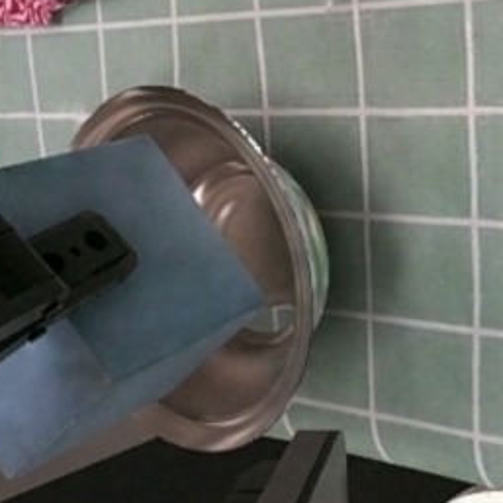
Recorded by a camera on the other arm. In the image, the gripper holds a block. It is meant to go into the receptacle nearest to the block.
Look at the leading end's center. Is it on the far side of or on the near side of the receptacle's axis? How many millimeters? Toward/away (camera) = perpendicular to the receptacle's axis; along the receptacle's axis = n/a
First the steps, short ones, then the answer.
Leading end at [158, 269], receptacle at [170, 274]
Gap along the axis ≈ 11.4 mm
Pushed straight in, it lands at [183, 263]
Its miss has a component of 15.0 px to the near side
Scale that way ≈ 1.85 px/mm
Offset = 15.0 / 1.85 = 8.1 mm
Final answer: 8.1 mm to the near side
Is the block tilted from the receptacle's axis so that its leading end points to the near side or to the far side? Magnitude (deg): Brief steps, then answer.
If it were straight, the block would be seen about 51° from end-on
It's seen about 48° from end-on
Its back end leans 51 - 48 = 3° to the near side, so its leading end points to the far side
Final answer: 3° to the far side
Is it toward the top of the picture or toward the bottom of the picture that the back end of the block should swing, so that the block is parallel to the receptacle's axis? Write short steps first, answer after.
Leading end at [158, 269]
20 mm back along its center line: [114, 286]
If it were straight, that would be at [110, 280]
The difference has a component of 6.6 px toward the bottom of the picture
At about 3.01 px/mm, that's 6.6 / 3.01 = 2.2 mm
Its back end leans asin(2.2 / 20) = 6° that way, so its leading end points toward the top of the picture
Final answer: up
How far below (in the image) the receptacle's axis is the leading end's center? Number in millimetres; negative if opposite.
-2.7
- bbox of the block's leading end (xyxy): [57, 130, 271, 395]
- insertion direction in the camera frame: [0.53, -0.19, 0.83]
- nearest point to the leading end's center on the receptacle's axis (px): [145, 280]
